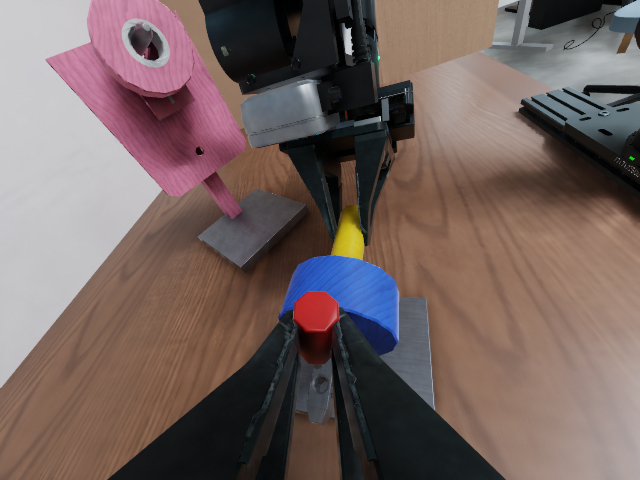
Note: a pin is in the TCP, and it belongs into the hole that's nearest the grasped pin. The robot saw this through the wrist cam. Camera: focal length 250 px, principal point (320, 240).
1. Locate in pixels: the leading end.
(317, 366)
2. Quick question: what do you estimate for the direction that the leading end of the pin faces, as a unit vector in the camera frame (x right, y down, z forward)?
[0.00, 0.69, 0.72]
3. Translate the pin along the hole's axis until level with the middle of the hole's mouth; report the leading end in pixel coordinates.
(323, 373)
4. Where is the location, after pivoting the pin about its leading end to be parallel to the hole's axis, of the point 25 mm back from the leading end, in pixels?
(299, 347)
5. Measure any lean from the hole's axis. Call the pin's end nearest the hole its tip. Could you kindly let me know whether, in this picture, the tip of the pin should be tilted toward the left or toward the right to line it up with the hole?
The tip should be tilted toward the right.
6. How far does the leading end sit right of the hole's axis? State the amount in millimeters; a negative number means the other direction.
1.7
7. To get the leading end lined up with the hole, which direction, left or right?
left
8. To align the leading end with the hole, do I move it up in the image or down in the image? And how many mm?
4.6 mm down
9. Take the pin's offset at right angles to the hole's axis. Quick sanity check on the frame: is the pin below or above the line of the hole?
Above
